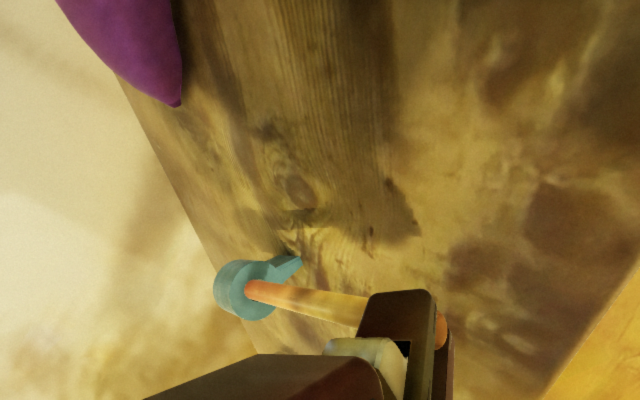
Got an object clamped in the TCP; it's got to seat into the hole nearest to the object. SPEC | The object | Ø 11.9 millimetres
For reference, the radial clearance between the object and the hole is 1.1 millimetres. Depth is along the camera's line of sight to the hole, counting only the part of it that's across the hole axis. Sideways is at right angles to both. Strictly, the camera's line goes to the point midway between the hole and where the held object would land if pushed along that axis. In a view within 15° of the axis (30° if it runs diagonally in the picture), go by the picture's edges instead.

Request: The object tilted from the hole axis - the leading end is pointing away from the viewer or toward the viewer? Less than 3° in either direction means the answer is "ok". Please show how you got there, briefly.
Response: Leading end at (251, 288)
50 mm back along its center line: (295, 298)
If it were straight, that would be at (293, 299)
The difference has a component of 1.5 px away from the viewer
At about 1.63 px/mm, that's 1.5 / 1.63 = 0.9 mm
Its back end leans asin(0.9 / 50) = 1° that way, so its leading end points toward the viewer
=> ok

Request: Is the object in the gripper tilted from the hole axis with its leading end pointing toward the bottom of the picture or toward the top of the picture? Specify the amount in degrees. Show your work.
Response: Leading end at (251, 288)
50 mm back along its center line: (295, 298)
If it were straight, that would be at (293, 299)
The difference has a component of 1.7 px toward the top of the picture
At about 2.1 px/mm, that's 1.7 / 2.1 = 0.8 mm
Its back end leans asin(0.8 / 50) = 1° that way, so its leading end points toward the bottom of the picture
=> Down, 1°

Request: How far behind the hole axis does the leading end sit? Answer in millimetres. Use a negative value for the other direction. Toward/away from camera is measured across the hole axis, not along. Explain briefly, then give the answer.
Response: Leading end at (251, 288), hole at (258, 290)
Gap along the axis ≈ 0.1 mm
Pushed straight in, it lands at (251, 288)
Its miss has a component of 6.8 px toward the viewer
Scale that way ≈ 1.39 px/mm
Offset = 6.8 / 1.39 = 4.9 mm
=> -4.9
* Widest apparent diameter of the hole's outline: 23 px
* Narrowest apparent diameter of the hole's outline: 19 px
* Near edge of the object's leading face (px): (243, 286)
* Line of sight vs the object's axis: 27°
